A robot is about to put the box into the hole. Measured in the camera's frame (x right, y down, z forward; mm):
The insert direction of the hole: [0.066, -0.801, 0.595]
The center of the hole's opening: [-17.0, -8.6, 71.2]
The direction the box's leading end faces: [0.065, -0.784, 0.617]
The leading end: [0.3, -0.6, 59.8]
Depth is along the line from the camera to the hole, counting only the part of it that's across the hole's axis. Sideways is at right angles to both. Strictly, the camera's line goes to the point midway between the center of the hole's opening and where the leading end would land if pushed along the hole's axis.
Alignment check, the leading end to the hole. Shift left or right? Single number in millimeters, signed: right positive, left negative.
-17
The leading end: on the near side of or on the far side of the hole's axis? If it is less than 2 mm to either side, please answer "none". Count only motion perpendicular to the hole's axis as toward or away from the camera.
near side
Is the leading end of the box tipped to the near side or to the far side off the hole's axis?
far side
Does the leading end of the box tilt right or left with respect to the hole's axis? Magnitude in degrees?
right, 0.3°
